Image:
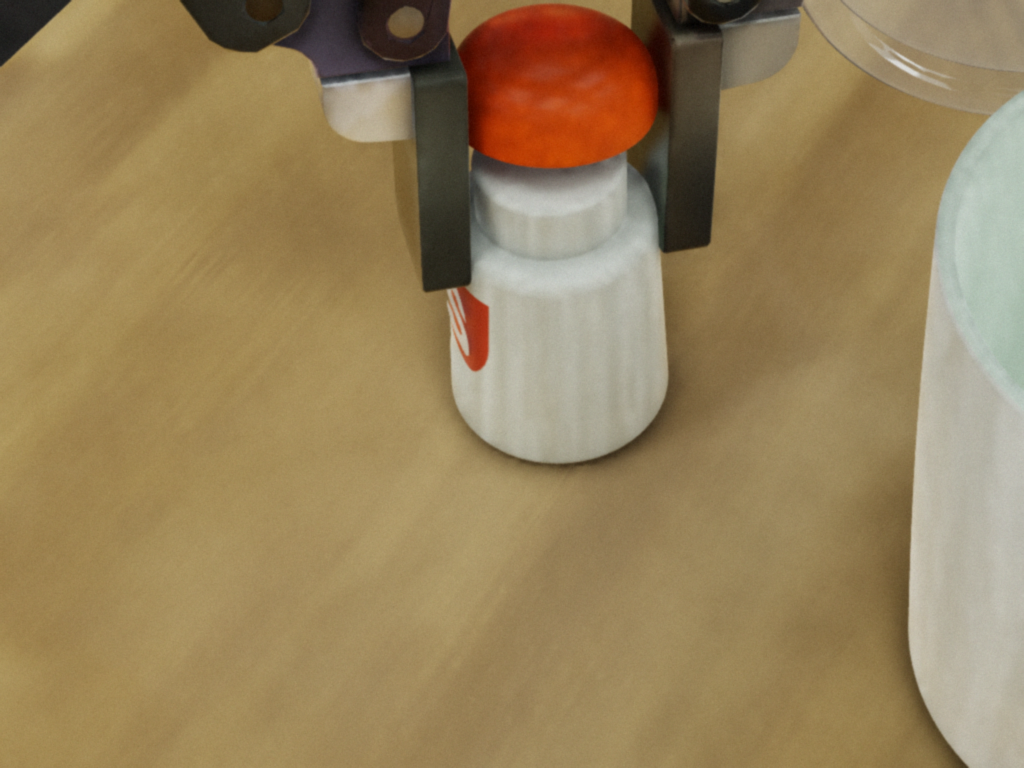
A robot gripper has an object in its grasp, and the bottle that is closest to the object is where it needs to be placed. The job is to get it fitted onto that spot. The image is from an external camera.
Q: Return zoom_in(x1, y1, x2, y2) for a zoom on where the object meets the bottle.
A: zoom_in(380, 0, 690, 310)
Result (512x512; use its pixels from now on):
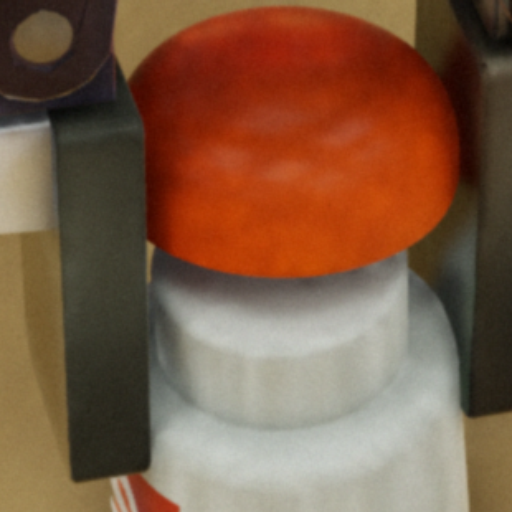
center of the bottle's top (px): (278, 257)
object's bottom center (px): (283, 178)
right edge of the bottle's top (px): (408, 251)
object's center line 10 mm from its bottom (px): (283, 78)
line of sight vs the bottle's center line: 44.9 degrees
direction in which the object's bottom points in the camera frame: [0.01, 0.74, 0.67]
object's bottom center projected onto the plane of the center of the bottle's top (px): (285, 217)

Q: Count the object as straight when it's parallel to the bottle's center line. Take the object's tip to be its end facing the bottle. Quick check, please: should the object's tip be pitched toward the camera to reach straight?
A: No

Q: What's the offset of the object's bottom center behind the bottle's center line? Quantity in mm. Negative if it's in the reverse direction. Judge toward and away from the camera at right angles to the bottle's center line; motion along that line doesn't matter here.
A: +4.8

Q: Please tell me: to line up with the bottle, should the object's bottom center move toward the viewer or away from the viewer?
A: toward

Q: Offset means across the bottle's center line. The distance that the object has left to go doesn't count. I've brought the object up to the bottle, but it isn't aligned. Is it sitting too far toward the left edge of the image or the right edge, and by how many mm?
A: The right edge, 0.8 mm

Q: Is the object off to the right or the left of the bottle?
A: It's off to the right.

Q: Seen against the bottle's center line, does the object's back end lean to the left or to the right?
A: right
